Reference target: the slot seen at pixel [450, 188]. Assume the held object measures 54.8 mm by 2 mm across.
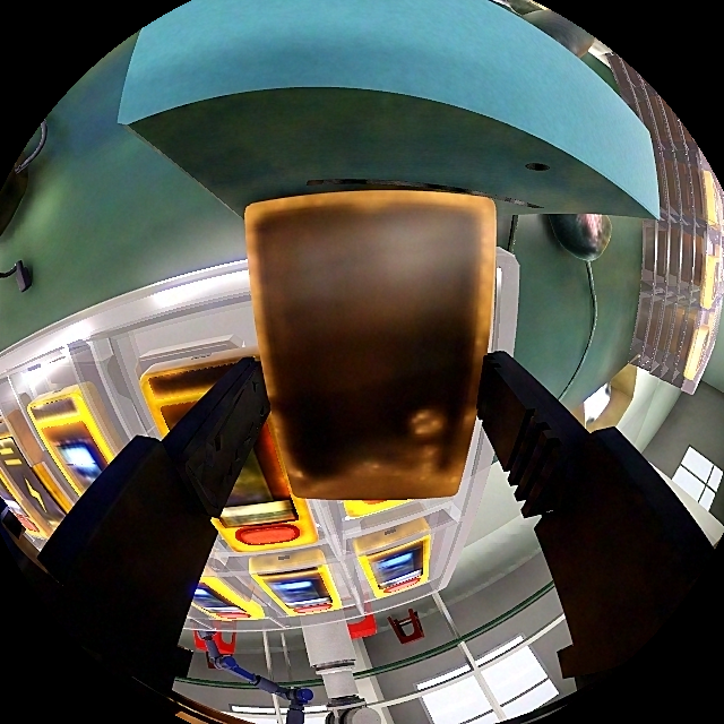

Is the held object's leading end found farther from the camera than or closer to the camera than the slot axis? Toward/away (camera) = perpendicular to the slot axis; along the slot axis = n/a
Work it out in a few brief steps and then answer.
Leading end at (369, 191), slot at (450, 188)
Gap along the axis ≈ 1.6 mm
Pushed straight in, it lands at (369, 184)
Its miss has a component of 5.9 px closer to the camera
Scale that way ≈ 1.0 px/mm
Offset = 5.9 / 1.0 = 5.9 mm
So: closer
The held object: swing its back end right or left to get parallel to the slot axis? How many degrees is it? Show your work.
Leading end at (369, 191)
50 mm back along its center line: (374, 404)
If it were straight, that would be at (378, 403)
The difference has a component of 3.6 px left
At about 3.92 px/mm, that's 3.6 / 3.92 = 0.9 mm
Its back end leans asin(0.9 / 50) = 1° that way, so its leading end points right
So: 1° right
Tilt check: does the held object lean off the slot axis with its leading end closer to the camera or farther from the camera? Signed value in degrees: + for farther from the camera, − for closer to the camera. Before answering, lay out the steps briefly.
If it were straight, the held object would be seen about 78° from end-on
It's seen about 77° from end-on
Its back end leans 78 - 77 = 1° closer to the camera, so its leading end points farther from the camera
So: 1
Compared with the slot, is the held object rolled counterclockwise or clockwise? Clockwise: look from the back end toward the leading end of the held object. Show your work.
Across its leading end, its midline runs from (246, 205) to (492, 198)
Matched to the slot, that would run from (235, 199) to (475, 203)
So it's rolled about 17° counterclockwise
So: counterclockwise
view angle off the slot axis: 77°
